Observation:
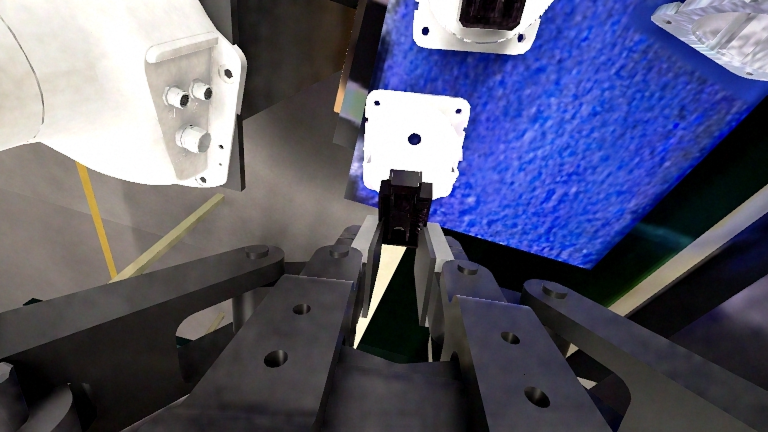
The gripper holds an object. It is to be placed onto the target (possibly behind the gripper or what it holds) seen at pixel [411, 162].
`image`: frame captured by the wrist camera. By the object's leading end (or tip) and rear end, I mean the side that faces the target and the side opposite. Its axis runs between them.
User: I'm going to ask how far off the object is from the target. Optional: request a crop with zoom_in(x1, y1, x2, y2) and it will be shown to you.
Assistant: zoom_in(330, 50, 560, 280)
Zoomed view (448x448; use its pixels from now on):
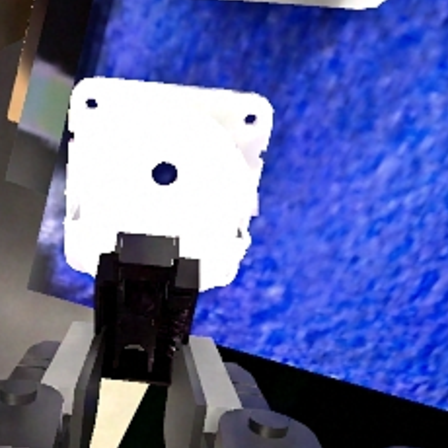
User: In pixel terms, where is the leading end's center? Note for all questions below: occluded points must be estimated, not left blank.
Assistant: x=144, y=301
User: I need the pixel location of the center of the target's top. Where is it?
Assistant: x=158, y=219
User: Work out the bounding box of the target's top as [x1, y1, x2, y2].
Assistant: [64, 118, 258, 302]
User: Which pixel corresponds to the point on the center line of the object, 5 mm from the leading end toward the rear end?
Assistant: x=142, y=321
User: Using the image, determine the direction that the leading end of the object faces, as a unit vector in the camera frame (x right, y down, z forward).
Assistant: [0.12, -0.76, 0.64]
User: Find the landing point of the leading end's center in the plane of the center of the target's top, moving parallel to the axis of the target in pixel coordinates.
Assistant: x=147, y=255
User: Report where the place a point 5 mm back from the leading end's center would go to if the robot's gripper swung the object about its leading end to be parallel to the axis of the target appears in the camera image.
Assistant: x=143, y=315
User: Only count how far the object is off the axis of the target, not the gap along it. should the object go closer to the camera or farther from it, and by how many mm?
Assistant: closer to the camera, 8.6 mm
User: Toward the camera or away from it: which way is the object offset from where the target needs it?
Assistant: Away
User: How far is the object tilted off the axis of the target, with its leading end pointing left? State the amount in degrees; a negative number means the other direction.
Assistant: -2
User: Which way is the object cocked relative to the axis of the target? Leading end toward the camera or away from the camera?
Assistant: Toward
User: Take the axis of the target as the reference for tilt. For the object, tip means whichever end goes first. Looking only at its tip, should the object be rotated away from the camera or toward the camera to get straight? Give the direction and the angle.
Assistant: Away from the camera, 16°
